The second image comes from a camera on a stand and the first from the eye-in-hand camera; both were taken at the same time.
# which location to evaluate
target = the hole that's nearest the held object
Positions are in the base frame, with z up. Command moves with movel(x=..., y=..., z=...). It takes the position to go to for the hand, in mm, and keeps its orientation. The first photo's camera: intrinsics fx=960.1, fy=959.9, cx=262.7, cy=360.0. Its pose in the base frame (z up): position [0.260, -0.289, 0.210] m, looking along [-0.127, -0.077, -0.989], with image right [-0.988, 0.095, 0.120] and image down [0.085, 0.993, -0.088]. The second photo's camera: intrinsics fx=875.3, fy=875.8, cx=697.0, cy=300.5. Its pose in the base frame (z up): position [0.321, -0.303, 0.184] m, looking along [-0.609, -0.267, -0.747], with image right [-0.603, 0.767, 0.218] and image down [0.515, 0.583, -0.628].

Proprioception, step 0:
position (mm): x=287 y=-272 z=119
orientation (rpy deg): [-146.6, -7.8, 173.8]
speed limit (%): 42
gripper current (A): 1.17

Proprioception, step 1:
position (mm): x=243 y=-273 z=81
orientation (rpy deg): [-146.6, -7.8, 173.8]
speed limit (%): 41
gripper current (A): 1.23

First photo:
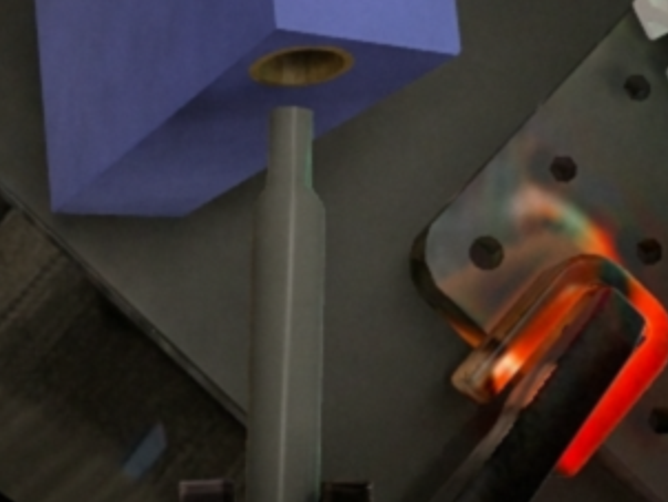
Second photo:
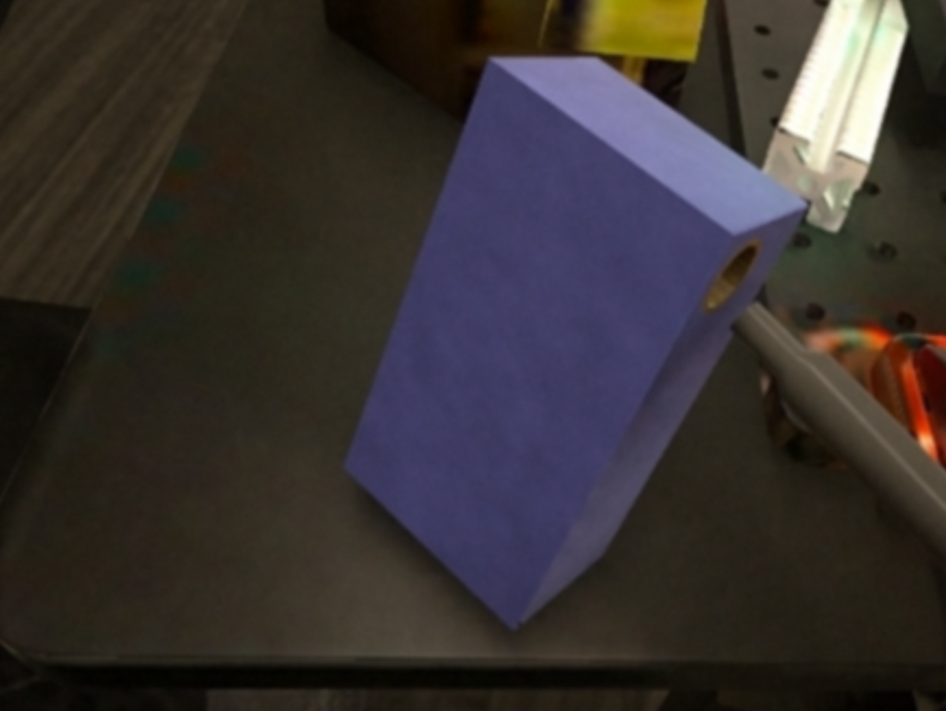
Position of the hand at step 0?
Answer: x=287 y=-272 z=119
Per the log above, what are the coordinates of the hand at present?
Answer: x=243 y=-273 z=81
